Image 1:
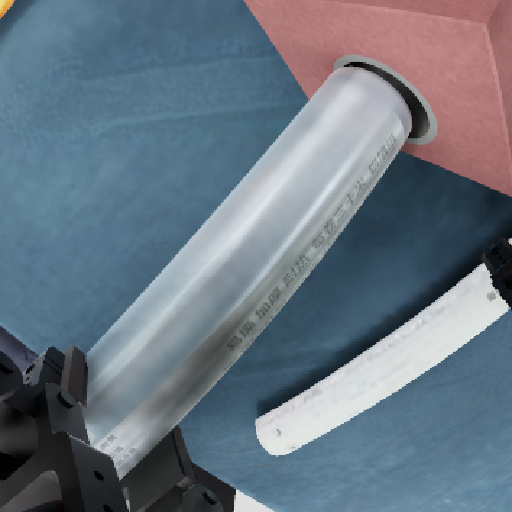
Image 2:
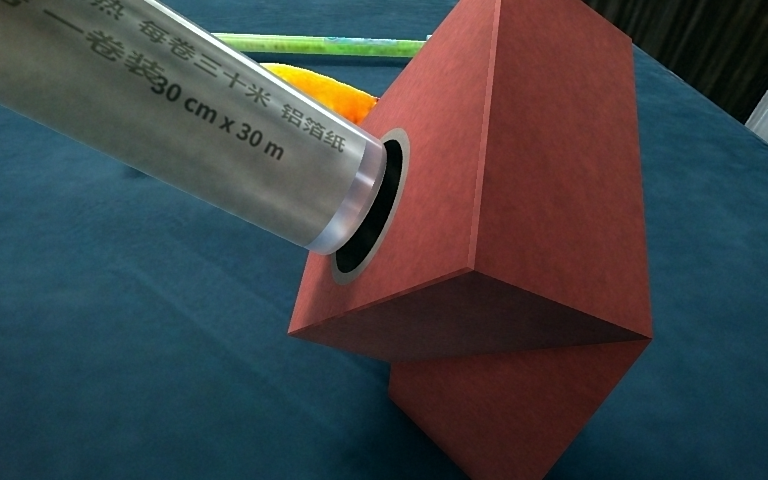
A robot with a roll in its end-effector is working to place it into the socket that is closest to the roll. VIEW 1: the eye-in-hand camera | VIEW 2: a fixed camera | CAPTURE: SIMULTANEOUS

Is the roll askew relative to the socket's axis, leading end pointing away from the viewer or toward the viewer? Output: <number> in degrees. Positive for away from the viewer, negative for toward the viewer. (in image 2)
1
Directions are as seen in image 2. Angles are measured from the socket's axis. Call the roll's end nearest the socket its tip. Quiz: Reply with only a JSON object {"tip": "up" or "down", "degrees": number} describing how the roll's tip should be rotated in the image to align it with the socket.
{"tip": "up", "degrees": 6}
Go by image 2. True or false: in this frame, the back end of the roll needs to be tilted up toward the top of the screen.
False
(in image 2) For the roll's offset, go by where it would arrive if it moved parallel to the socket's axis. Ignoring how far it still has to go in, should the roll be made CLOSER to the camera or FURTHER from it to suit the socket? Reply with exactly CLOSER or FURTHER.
CLOSER
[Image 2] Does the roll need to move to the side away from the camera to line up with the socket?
No
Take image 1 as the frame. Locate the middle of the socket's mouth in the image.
x=383, y=101
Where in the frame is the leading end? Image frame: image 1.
x=371, y=101
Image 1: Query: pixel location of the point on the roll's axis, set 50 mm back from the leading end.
x=298, y=197
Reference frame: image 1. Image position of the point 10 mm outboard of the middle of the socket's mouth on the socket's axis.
x=370, y=120
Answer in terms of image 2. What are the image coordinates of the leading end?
x=353, y=200
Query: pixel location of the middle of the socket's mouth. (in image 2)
x=365, y=205
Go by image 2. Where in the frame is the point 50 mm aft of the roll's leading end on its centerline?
x=189, y=110
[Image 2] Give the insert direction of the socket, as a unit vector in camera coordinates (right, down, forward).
[0.87, 0.33, 0.36]
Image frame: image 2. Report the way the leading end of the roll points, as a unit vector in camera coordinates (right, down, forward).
[0.82, 0.43, 0.39]
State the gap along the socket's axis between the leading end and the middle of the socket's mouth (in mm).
3 mm
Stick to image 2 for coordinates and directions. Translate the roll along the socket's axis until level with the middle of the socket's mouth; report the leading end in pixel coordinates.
x=362, y=203
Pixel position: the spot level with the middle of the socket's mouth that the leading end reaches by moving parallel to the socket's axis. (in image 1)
x=375, y=96
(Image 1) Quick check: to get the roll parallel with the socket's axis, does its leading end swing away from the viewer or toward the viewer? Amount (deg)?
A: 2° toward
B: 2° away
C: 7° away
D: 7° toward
D
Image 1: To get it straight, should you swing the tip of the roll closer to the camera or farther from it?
closer
